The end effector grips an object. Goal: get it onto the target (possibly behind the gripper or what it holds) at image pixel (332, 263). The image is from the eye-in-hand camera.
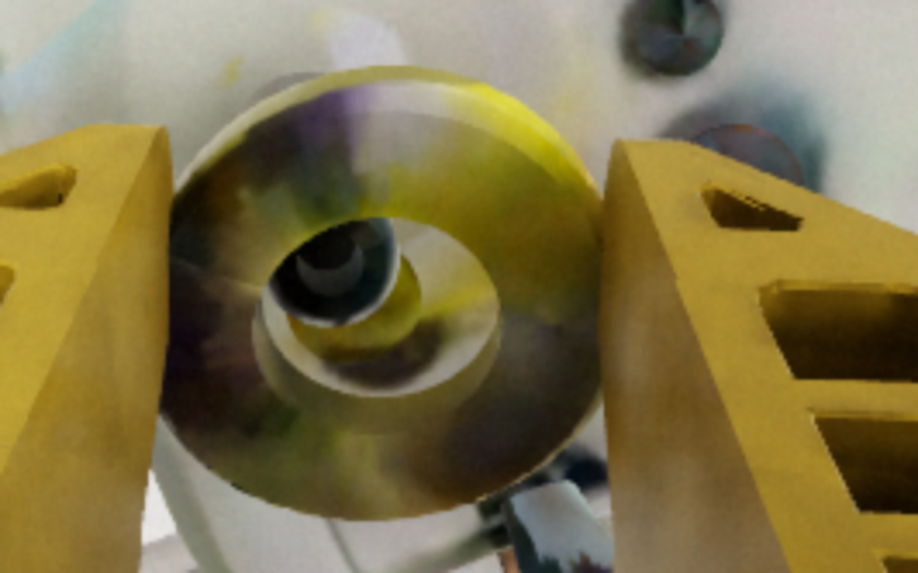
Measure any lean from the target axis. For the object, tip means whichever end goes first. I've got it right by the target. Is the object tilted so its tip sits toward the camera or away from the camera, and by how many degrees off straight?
Tip toward the camera, 7°

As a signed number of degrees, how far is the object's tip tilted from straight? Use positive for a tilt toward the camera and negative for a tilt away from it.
+7°

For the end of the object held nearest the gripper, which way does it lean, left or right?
left

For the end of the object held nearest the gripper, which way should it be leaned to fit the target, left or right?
right

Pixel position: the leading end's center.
(375, 290)

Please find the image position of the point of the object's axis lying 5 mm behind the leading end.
(373, 324)

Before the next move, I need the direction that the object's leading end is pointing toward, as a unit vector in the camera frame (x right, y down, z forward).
[0.01, -0.39, 0.92]

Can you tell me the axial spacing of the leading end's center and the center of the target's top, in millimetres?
7.6 mm

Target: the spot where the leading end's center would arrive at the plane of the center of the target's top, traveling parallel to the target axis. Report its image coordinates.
(365, 256)

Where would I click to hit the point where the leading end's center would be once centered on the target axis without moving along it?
(340, 297)

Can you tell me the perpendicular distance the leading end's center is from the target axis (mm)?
2.6 mm
